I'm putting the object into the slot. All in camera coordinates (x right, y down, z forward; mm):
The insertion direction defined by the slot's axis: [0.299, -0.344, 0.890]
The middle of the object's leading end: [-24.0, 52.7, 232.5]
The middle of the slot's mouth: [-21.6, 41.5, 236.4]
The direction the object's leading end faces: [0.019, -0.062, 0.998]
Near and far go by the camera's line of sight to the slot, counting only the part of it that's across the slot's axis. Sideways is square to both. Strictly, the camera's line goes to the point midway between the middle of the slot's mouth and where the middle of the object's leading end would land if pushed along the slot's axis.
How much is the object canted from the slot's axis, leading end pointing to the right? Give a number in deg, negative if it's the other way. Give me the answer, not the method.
-4
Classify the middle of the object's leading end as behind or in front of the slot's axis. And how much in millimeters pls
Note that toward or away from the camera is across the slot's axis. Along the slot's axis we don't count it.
Behind, 7.7 mm
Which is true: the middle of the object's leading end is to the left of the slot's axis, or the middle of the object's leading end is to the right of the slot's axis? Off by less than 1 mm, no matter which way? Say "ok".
Right
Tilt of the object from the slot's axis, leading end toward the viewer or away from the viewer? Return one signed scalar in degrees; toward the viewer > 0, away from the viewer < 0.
-23
